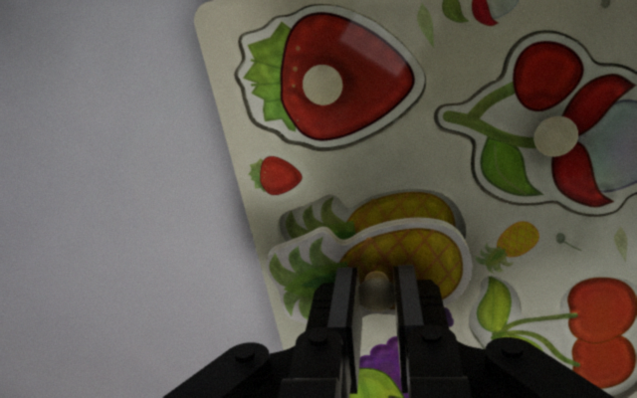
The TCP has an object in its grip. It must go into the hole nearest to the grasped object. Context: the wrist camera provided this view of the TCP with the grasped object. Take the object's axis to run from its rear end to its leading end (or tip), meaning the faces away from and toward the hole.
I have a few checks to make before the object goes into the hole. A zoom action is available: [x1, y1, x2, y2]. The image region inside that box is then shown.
[230, 38, 590, 398]
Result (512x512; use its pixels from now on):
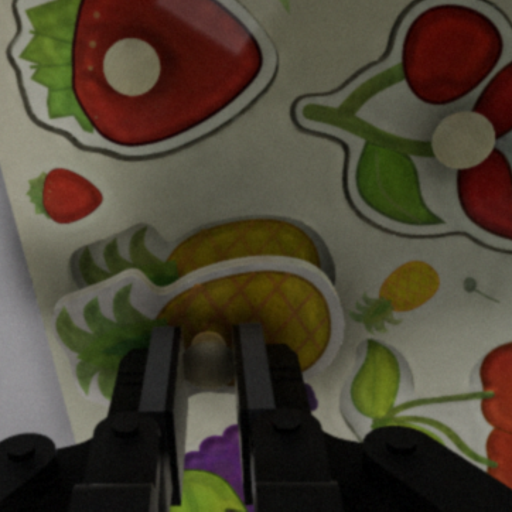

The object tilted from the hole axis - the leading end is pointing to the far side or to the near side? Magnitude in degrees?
4.8° to the near side

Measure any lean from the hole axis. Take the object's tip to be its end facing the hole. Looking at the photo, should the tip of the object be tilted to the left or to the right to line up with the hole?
To the right.

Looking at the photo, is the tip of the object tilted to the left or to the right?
To the left.

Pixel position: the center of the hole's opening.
(200, 289)

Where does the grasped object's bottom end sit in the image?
(197, 327)

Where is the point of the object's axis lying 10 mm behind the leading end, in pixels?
(197, 352)

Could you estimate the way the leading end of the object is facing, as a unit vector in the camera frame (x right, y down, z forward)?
[0.09, -0.46, 0.88]

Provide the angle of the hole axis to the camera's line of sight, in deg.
26.9

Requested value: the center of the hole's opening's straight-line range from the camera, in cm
20.7 cm

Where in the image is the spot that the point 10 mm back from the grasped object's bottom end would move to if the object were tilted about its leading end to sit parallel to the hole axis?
(194, 349)

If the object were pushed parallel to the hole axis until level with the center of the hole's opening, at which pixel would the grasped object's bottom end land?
(203, 289)
